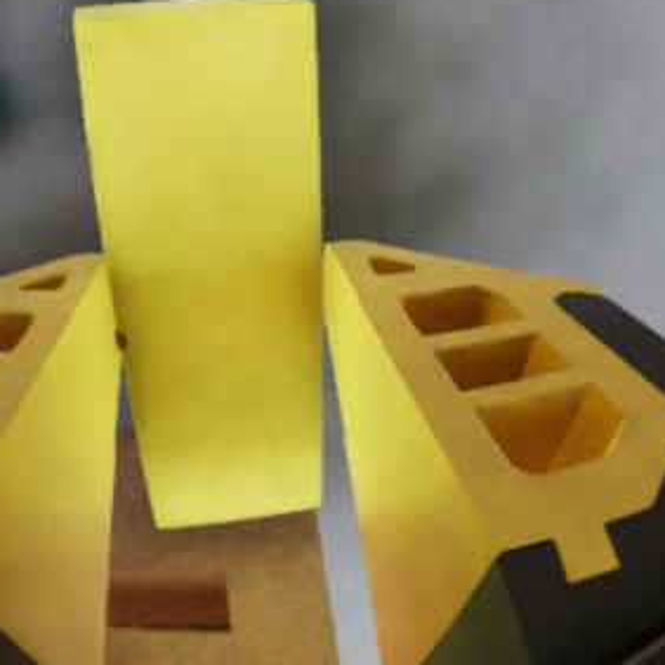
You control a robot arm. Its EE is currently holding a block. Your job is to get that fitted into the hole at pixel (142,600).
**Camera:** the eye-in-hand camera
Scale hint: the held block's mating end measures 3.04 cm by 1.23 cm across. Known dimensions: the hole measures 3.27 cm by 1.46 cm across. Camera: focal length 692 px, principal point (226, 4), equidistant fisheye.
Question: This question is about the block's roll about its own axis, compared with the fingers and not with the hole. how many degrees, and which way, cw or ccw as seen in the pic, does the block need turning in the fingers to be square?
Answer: 9.3° cw
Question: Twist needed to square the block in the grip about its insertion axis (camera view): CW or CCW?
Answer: CW
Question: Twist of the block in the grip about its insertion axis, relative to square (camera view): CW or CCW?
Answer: CCW
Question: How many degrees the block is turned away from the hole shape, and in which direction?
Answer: 8.9° counterclockwise
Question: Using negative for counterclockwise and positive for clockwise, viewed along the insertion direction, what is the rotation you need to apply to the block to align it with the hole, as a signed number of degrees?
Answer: +8.9°
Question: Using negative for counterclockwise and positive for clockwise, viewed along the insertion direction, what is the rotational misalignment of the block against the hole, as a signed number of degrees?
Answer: -8.9°
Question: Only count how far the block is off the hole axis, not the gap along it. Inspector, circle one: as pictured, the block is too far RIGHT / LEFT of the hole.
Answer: Right
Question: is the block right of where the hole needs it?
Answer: yes
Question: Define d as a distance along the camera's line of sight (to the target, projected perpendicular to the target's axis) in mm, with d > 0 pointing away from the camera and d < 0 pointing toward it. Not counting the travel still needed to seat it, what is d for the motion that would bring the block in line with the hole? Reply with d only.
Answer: -10.6
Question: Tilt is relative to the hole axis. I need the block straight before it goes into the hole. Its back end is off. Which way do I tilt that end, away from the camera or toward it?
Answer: Toward the camera.
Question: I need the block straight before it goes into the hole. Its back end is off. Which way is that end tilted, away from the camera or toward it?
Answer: Away from the camera.
